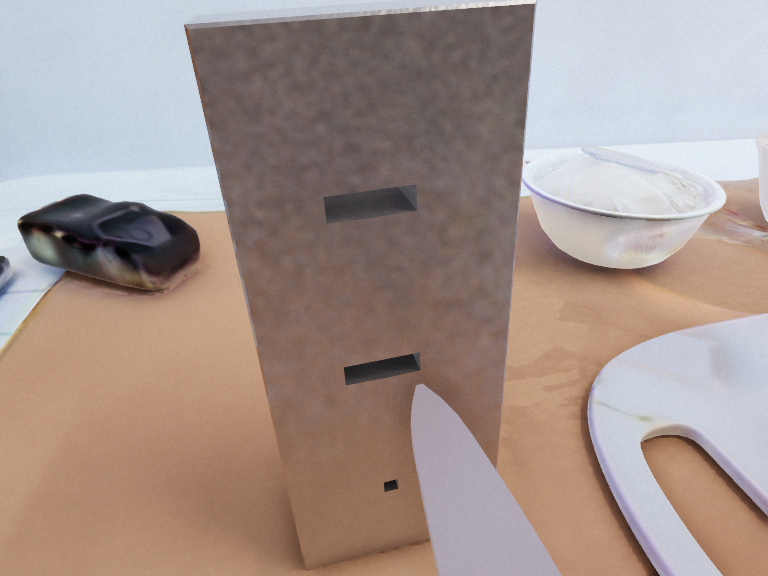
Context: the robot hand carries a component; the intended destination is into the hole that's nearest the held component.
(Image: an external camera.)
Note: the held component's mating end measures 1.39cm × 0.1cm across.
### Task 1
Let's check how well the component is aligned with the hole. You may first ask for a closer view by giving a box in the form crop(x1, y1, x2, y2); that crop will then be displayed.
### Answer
crop(240, 190, 620, 570)
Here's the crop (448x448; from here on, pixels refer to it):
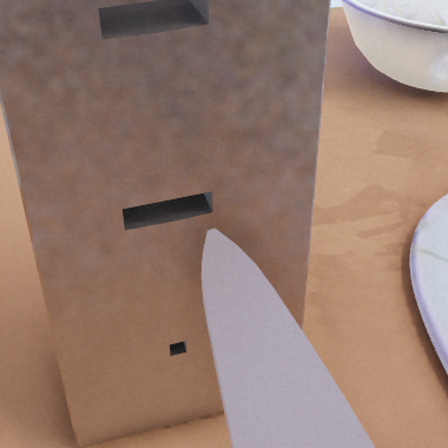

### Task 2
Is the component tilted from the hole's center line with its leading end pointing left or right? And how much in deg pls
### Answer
Right, 1°

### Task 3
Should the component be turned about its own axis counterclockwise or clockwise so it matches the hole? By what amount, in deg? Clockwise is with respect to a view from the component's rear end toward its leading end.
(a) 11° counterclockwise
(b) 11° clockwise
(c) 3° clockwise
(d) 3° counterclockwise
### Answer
a

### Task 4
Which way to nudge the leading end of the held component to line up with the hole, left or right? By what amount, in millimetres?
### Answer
Left, 6 mm

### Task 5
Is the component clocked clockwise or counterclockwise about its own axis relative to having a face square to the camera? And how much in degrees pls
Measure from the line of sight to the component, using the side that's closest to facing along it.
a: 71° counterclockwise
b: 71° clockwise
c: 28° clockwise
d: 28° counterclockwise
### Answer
c

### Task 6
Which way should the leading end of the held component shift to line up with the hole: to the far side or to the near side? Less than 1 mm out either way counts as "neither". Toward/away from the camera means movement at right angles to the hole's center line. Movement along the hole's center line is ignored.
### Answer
Far side

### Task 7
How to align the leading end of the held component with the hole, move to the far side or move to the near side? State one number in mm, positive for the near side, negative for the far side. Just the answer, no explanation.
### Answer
-4

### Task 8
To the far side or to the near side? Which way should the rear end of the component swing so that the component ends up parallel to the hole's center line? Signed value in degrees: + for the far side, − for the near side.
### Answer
-3

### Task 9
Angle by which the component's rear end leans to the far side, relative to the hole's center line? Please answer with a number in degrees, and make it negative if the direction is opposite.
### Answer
3
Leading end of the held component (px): (211, 230)
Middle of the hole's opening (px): (168, 211)
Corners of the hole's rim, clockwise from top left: (122, 209), (212, 191), (212, 213), (124, 231)
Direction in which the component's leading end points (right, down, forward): [-0.24, -0.54, 0.81]
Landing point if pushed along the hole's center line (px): (191, 186)
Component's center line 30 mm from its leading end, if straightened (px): (275, 368)
